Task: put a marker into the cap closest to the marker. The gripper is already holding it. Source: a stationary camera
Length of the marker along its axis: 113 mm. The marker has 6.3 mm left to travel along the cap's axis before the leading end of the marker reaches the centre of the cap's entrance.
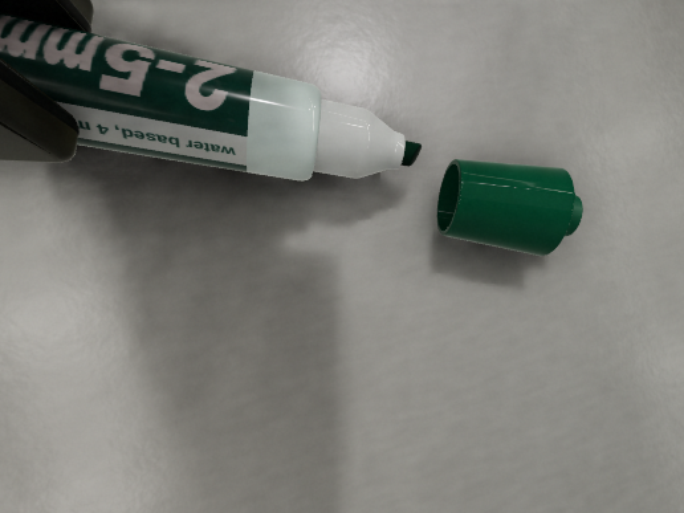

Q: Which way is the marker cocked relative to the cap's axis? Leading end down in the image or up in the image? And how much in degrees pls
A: 1.4° down
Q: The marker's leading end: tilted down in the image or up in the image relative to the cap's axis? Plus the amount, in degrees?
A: 1.4° down
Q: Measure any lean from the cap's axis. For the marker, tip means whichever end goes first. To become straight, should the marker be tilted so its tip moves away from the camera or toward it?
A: It should be tilted so its tip moves toward the camera.
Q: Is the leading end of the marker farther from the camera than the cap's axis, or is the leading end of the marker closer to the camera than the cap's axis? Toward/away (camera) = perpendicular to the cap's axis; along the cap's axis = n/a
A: farther
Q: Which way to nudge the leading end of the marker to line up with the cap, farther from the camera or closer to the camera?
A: closer
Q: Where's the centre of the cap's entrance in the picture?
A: (447, 197)
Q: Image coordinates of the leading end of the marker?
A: (421, 153)
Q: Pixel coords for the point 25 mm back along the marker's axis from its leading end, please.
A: (297, 129)
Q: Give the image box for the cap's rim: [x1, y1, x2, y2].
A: [437, 164, 459, 230]
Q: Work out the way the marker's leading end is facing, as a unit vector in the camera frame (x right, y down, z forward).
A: [0.96, 0.09, 0.27]
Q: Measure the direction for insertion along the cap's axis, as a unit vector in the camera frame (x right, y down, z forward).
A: [0.98, 0.09, 0.19]
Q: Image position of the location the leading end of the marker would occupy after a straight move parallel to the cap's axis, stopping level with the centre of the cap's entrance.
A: (450, 158)
